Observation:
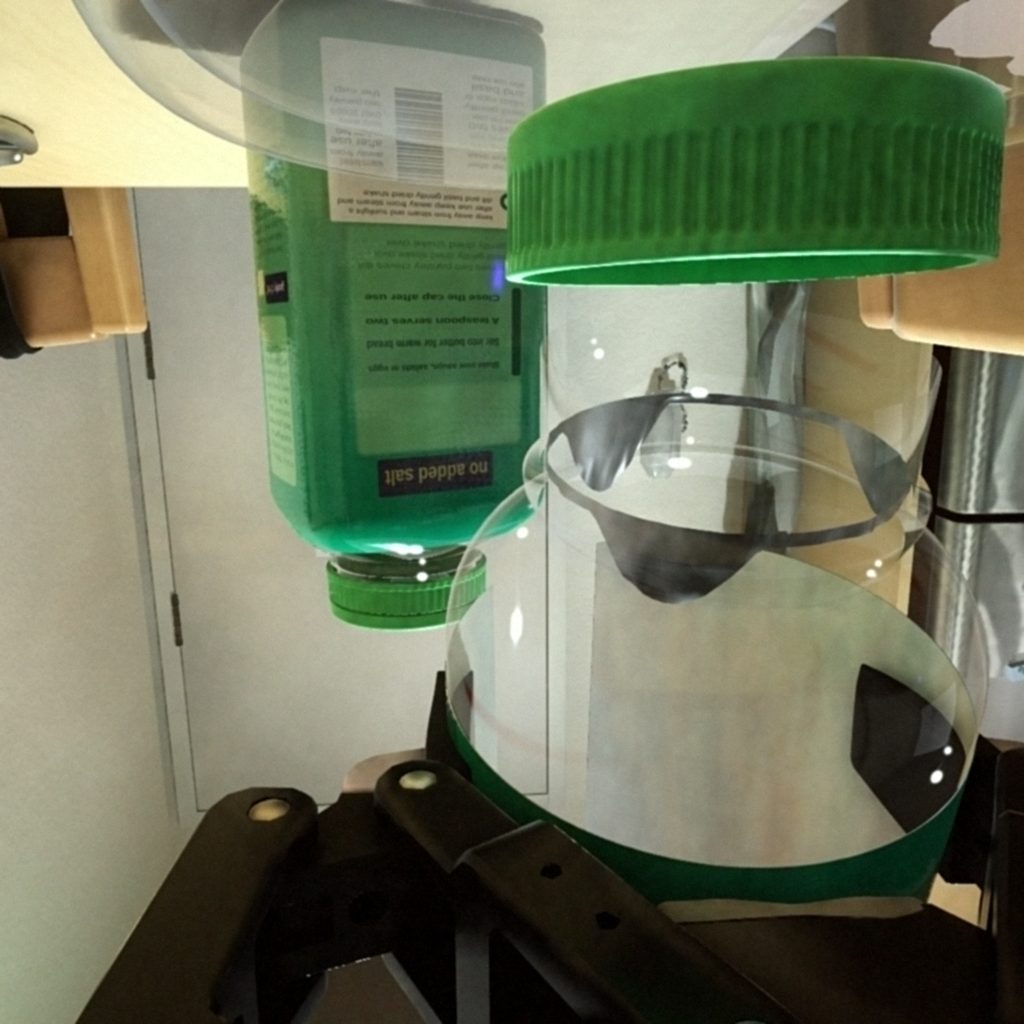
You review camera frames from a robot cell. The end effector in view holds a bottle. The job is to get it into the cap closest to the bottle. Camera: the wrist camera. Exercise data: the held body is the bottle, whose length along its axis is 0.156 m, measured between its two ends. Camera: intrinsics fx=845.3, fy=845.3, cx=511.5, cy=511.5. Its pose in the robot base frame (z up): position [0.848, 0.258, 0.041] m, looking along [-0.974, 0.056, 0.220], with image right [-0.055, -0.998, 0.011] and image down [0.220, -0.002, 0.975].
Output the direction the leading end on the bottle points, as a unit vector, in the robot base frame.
[0.25, -0.02, -0.97]
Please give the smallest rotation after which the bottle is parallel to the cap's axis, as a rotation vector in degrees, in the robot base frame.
[1, 14, 0]
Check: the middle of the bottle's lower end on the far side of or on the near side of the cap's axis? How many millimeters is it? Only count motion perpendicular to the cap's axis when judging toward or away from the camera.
Can't tell exactly from this view: probably between 7.0 mm to the near side and 4.0 mm to the far side. A closer look or another angle would help.
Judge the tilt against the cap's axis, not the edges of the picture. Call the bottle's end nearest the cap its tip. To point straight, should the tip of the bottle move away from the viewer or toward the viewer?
away
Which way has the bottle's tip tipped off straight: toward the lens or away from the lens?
Toward the lens, by 14°.
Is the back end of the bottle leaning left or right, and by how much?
Left, 4°
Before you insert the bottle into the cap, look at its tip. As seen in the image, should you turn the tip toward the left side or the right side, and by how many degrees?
The left side, 4 degrees
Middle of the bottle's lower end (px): x=731, y=348
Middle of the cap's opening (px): x=734, y=269
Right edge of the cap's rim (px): x=971, y=263
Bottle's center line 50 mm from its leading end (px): x=697, y=656
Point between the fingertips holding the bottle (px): x=658, y=695
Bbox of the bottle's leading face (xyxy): [541, 303, 942, 416]
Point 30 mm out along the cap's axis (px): x=724, y=496
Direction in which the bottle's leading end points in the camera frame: [-0.01, -0.89, -0.46]
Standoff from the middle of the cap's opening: 10.1 mm
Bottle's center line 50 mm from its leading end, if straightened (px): x=715, y=700
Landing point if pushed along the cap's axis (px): x=735, y=269
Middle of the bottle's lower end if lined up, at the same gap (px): x=731, y=348
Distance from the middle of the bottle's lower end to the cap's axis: 0.2 mm
